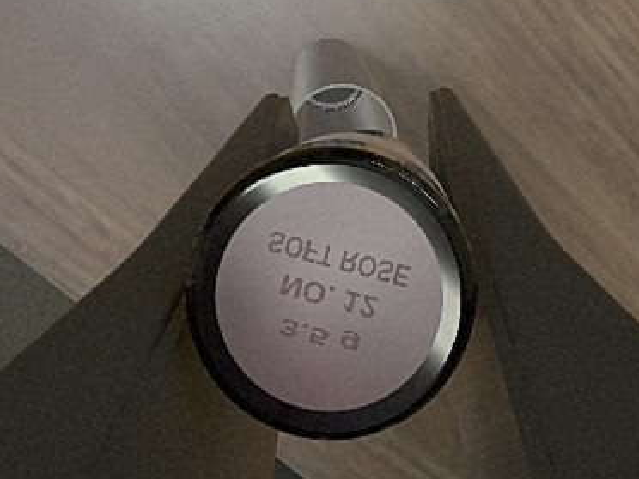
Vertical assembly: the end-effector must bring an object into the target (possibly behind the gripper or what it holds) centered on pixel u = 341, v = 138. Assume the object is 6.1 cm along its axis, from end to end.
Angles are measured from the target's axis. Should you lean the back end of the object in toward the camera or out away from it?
away
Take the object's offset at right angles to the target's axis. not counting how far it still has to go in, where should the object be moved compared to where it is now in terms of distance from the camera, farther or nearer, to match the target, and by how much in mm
nearer, 1.6 mm
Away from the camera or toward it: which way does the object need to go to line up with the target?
toward
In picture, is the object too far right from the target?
Yes
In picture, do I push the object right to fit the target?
No
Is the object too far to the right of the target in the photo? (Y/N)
Y
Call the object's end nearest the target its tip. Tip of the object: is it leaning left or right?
Right.
